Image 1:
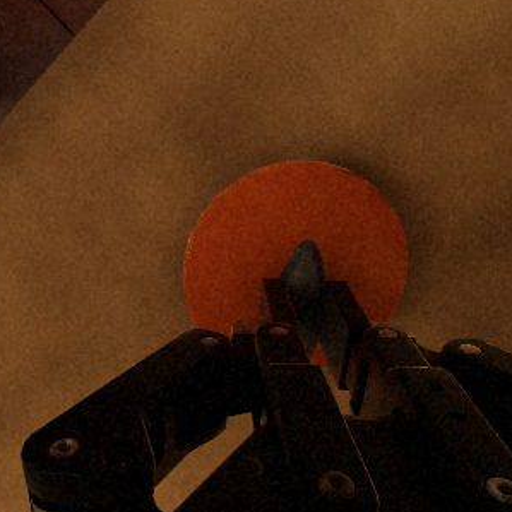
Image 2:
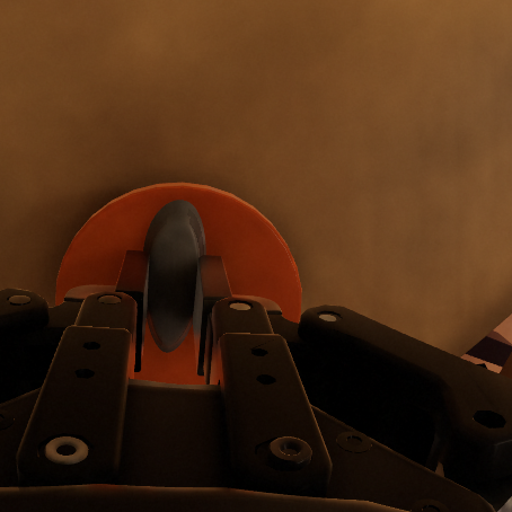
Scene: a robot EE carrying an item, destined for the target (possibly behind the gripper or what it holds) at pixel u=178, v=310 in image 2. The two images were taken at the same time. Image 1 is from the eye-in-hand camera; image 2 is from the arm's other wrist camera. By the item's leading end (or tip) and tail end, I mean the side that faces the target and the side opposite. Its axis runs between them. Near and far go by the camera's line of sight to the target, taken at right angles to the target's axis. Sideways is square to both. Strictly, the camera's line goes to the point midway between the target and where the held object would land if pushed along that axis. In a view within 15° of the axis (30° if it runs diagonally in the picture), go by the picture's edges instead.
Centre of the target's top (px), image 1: (294, 281)
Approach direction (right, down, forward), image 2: [-0.01, -0.20, 0.98]
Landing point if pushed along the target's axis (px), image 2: (173, 279)
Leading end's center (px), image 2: (173, 280)

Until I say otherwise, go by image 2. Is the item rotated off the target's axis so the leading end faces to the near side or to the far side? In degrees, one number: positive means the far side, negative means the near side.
-1
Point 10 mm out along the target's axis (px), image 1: (300, 292)

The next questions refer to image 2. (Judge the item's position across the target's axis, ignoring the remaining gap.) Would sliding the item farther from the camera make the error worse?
No

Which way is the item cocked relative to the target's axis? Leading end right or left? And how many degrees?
Left, 1°
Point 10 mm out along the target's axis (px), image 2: (177, 324)

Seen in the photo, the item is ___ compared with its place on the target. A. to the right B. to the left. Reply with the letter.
B

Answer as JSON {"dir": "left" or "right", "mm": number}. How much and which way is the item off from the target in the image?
{"dir": "left", "mm": 1.9}
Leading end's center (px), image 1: (298, 309)
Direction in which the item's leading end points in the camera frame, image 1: [0.02, -0.43, 0.90]
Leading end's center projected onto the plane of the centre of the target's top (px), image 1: (297, 308)

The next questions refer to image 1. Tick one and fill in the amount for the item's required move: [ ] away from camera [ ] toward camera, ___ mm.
Toward camera, 10.0 mm

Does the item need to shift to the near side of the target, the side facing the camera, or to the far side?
near
